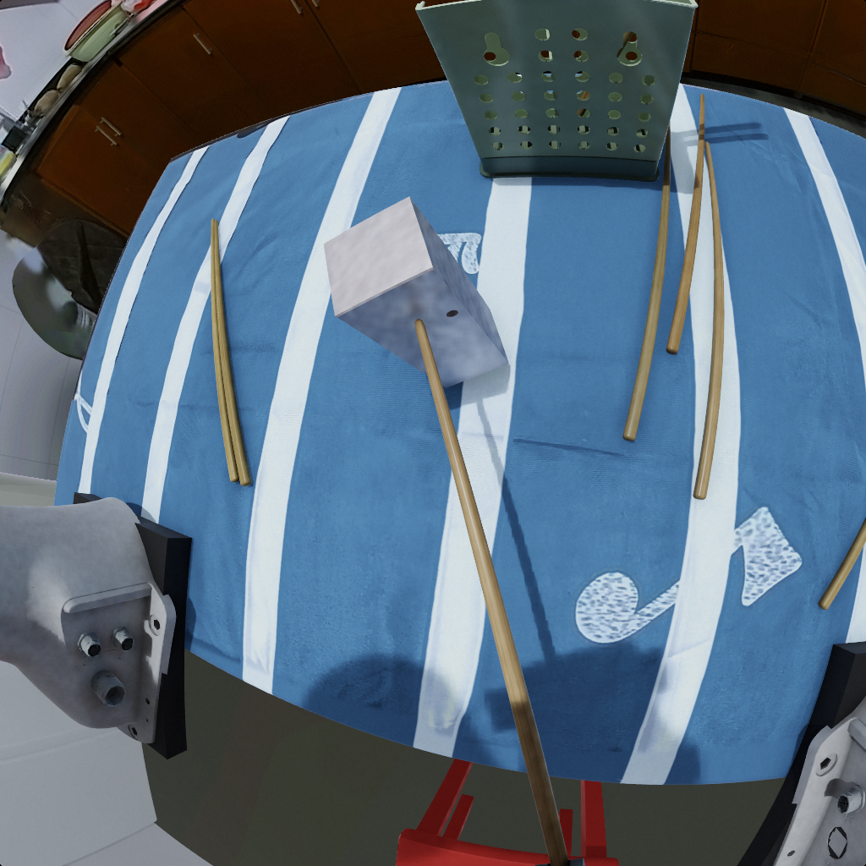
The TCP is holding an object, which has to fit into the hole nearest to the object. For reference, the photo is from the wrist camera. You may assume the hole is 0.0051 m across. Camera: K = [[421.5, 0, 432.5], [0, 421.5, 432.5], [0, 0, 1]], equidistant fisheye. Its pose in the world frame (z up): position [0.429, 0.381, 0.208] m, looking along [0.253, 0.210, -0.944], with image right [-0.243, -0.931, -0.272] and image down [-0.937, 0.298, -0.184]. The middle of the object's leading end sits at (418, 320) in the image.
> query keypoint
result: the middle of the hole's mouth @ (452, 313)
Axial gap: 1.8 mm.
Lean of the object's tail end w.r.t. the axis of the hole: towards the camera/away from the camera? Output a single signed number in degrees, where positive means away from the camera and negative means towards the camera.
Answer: -1
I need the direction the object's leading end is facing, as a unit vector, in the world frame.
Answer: [1.00, 0.01, -0.02]
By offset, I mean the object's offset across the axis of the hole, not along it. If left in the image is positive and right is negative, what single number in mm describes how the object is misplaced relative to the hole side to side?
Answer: +13.8 mm
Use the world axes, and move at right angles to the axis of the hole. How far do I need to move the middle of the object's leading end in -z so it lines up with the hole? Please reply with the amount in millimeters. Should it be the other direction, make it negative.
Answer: 7.4
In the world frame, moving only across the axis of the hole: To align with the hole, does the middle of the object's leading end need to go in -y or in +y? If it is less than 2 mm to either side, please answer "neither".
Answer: -y
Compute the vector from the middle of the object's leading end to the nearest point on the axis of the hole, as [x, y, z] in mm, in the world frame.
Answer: [0.0, -13.0, -7.4]
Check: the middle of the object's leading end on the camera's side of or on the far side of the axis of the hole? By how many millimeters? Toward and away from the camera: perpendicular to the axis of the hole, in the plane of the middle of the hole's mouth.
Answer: camera's side, 5.6 mm
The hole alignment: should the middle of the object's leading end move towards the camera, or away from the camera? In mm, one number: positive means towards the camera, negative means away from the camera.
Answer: -5.6
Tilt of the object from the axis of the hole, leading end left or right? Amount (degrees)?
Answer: 0°
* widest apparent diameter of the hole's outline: 13 px
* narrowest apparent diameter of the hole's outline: 6 px
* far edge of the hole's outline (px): (452, 316)
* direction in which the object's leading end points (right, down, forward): [-0.24, -0.93, 0.27]
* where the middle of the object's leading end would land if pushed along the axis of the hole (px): (417, 316)
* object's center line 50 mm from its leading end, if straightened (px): (450, 440)
